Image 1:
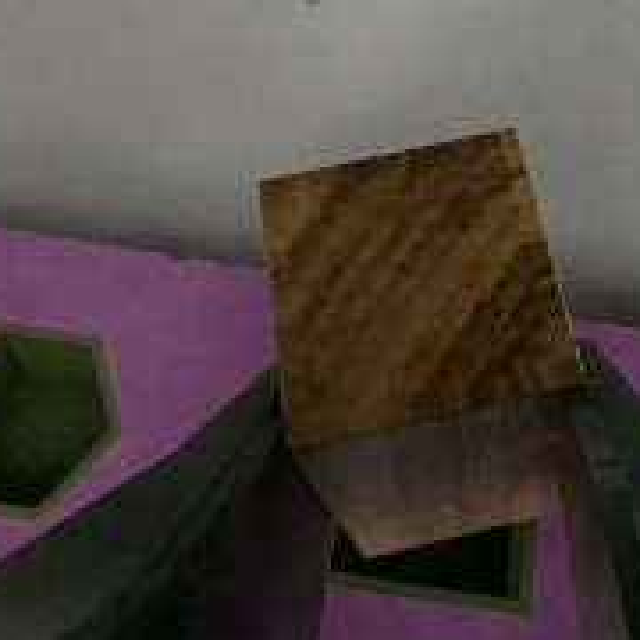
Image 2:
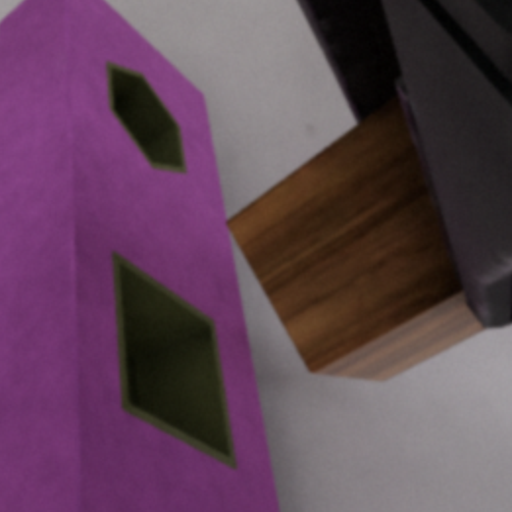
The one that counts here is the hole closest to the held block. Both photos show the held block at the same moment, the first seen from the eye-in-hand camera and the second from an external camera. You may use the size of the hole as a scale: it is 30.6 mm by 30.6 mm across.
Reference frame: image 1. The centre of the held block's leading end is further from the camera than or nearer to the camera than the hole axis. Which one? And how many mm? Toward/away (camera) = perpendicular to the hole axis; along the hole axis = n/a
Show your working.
Image 1: leading end at (447,427), hole at (434,482)
Image 2: leading end at (304,304), hole at (174,359)
Let g be the gap along the axis, d the offset away from image 1's camera, and s the offset to the right in image 1
s ≈ -0.3 mm
In image 1 it looks 7.5 mm out along the axis: 0.27 g + 0.96 d = 7.5
In image 2 it looks 23.9 mm out along the axis: 0.88 g + 0.35 d - 0.32 s = 23.9
Solving: g = 27.0 mm, d = 0.2 mm
Final answer: 0.2 mm further
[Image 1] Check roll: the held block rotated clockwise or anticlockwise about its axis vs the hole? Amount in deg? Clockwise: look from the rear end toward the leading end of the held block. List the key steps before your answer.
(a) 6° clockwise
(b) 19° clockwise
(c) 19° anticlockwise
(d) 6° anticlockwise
Across its leading end, its midline runs from (347,450) to (544,404)
Matched to the hole, that would run from (348,416) to (547,439)
So it's rolled about 19° anticlockwise
Final answer: c
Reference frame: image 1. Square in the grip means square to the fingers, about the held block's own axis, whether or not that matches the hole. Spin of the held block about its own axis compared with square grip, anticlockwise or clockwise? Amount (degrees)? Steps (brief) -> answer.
Across its leading end, its midline runs from (347,450) to (544,404)
Square in the fingers, that would run from (346,431) to (547,423)
So it's rolled about 10° anticlockwise
Final answer: 10° anticlockwise
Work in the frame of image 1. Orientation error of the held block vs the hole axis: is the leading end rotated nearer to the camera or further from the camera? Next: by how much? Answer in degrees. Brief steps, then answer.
Leading end at (447,427)
50 mm back along its center line: (418,304)
If it were straight, that would be at (484,282)
The difference has a component of 37.5 px nearer to the camera
At about 8.58 px/mm, that's 37.5 / 8.58 = 4.4 mm
Its rear end leans asin(4.4 / 50) = 5° that way, so its leading end points further from the camera
Final answer: 5° further
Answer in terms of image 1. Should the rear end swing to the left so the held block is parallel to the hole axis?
no
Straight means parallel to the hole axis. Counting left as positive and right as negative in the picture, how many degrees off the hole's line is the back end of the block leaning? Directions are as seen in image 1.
7°
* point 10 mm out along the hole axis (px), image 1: (439,464)
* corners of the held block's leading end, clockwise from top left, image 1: (333,352), (521,309), (570,509), (363,559)
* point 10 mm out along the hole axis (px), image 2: (219,340)
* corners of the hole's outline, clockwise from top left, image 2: (119,261), (210,324), (230,457), (128,402)
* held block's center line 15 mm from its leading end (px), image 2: (385,254)
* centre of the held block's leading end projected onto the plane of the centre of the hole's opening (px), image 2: (175,358)
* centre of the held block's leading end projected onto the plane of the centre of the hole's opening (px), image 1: (433,480)
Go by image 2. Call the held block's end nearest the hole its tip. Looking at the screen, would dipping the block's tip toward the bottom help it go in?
No
